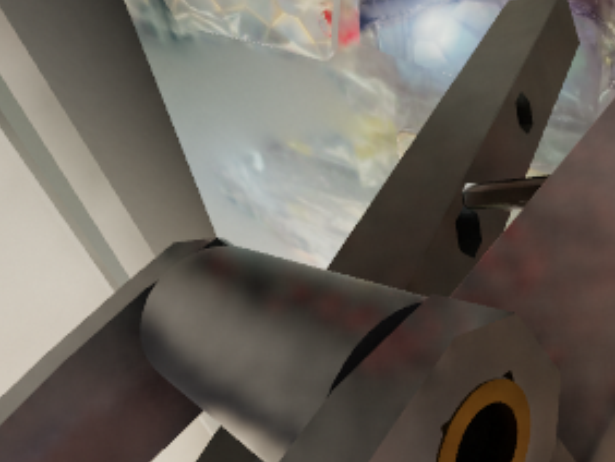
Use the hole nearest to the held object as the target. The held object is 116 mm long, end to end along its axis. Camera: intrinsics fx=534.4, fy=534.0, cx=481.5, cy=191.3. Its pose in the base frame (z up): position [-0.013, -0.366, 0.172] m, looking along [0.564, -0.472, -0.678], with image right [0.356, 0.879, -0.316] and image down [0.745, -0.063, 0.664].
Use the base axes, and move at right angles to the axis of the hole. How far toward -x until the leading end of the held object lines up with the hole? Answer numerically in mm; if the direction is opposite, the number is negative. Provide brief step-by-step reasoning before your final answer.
Move toward the bottom of the picture ≈ 7.1 mm, along [0.74, 0.00, 0.67]
Move further from the camera ≈ 2.4 mm, along [0.67, 0.00, -0.74]
x: 7.1 × 0.74 + 2.4 × 0.67 = 6.9 mm
So: -6.9
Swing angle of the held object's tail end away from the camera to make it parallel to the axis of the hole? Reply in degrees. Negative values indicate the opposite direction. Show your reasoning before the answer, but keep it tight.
If it were straight, the held object would be seen about 60° from end-on
It's seen about 55° from end-on
Its tail end leans 60 - 55 = 5° nearer to the camera, so its leading end points further from the camera
So: 5
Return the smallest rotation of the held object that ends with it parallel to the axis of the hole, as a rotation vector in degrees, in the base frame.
[-4, 0, -3]
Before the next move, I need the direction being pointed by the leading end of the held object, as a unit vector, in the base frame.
[0.05, -1.00, -0.07]
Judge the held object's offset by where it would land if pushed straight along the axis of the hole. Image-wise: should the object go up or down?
Down
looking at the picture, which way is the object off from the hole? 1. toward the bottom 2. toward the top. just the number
2
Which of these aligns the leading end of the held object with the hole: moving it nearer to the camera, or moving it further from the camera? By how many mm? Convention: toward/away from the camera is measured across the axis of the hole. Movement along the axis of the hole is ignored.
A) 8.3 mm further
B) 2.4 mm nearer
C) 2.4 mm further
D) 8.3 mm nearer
C
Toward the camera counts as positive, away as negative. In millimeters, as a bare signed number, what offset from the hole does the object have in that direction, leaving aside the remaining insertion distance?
2.4
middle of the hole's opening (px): (469, 231)
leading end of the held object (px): (468, 196)
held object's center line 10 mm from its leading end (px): (511, 194)
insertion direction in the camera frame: [-0.88, 0.06, 0.47]
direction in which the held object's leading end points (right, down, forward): [-0.83, 0.05, 0.55]
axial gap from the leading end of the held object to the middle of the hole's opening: 1.5 mm
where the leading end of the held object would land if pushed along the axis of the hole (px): (461, 197)
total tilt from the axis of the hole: 5°
